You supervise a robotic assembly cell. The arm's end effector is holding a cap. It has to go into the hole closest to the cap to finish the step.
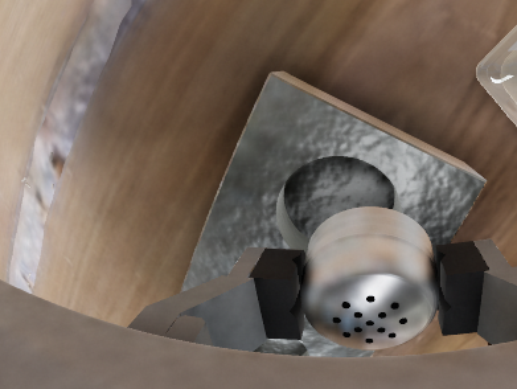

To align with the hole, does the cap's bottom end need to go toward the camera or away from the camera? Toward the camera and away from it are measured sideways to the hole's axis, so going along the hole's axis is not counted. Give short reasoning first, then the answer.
Leading end at [370, 259], hole at [338, 216]
Gap along the axis ≈ 6.0 mm
Pushed straight in, it lands at [368, 248]
Its miss has a component of 33.8 px away from the camera
Scale that way ≈ 3.26 px/mm
Offset = 33.8 / 3.26 = 10.4 mm
Answer: toward

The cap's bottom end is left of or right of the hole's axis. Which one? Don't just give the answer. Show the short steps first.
Leading end at [370, 259], hole at [338, 216]
Gap along the axis ≈ 6.0 mm
Pushed straight in, it lands at [368, 248]
Its miss has a component of 27.2 px right
Scale that way ≈ 3.71 px/mm
Offset = 27.2 / 3.71 = 7.3 mm
Answer: right

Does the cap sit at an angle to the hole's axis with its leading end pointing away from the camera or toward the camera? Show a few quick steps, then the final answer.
Leading end at [370, 259]
20 mm back along its center line: [369, 314]
If it were straight, that would be at [377, 305]
The difference has a component of 9.6 px away from the camera
At about 3.47 px/mm, that's 9.6 / 3.47 = 2.8 mm
Its rear end leans asin(2.8 / 20) = 8° that way, so its leading end points toward the camera
Answer: toward

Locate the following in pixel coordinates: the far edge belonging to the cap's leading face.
[372, 302]

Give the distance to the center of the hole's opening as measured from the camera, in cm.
9.8 cm

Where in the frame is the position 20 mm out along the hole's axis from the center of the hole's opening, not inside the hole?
[338, 253]

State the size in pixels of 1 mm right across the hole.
3.8

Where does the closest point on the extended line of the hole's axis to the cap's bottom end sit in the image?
[338, 226]

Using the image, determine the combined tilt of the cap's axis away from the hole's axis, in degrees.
9
